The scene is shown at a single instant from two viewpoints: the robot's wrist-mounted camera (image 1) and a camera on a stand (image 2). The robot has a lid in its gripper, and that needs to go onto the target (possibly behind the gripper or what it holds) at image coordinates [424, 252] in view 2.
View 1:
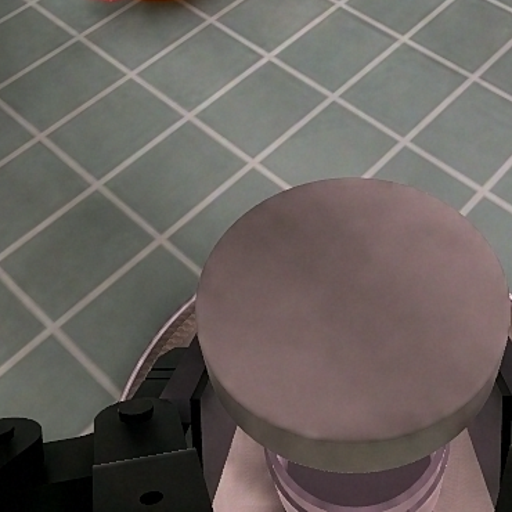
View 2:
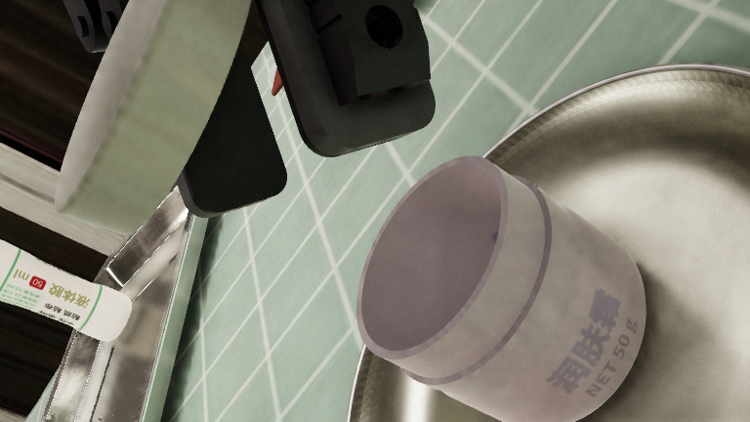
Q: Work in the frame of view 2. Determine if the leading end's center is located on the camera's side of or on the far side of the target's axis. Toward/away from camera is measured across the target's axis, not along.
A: far side
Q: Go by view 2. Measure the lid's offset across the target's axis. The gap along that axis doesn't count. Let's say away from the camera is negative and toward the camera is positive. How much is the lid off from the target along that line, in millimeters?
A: -2 mm
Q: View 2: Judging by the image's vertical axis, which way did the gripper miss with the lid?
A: Up
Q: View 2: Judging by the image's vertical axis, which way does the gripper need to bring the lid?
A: Down
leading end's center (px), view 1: (352,326)
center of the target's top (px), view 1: (355,416)
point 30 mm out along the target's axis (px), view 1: (353,365)
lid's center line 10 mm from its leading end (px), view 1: (352,294)
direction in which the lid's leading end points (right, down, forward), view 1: [0.01, 0.69, 0.73]
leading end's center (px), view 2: (181,91)
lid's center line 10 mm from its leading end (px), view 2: (125,65)
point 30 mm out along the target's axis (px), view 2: (302,184)
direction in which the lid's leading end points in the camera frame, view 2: [0.81, 0.35, 0.46]
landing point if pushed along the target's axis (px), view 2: (429,233)
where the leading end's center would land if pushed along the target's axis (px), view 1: (357,434)
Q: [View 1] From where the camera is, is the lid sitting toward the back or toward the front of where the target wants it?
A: front
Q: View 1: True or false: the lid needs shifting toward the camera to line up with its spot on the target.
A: False
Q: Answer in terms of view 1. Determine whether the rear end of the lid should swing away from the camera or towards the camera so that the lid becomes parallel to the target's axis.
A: towards
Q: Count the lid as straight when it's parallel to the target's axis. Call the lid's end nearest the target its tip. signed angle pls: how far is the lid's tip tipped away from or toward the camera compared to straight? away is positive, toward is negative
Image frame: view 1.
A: -6°
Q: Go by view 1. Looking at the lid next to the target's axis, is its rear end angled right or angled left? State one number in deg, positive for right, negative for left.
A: 1
